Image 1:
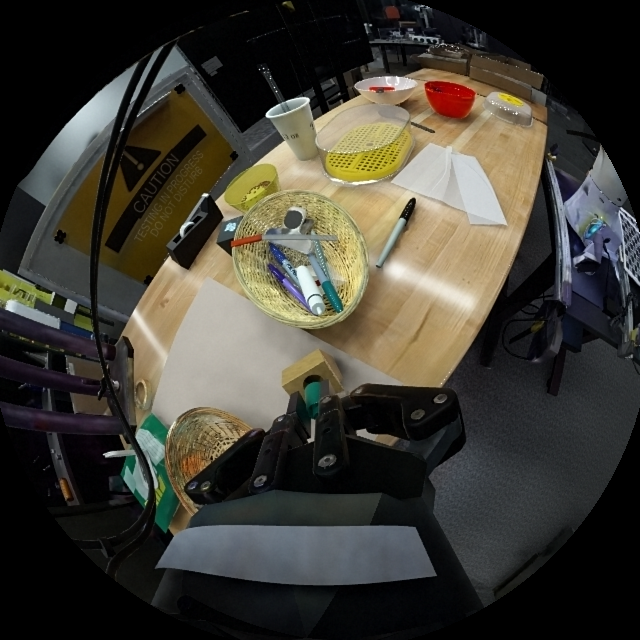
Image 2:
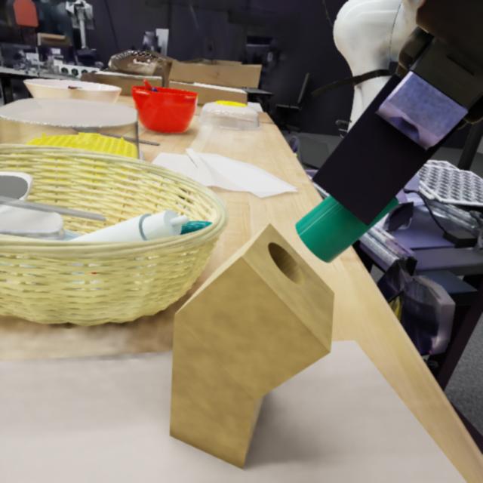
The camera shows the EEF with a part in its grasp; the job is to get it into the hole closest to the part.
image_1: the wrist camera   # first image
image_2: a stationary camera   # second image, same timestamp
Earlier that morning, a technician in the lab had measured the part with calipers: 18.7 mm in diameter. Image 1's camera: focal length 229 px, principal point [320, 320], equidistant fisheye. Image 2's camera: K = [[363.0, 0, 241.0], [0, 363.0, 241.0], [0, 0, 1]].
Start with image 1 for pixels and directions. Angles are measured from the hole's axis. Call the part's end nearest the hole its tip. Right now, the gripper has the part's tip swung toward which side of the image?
Right
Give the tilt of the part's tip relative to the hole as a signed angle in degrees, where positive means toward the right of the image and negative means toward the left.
+3.8°
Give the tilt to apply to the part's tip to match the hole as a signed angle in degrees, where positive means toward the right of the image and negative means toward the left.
-3.8°
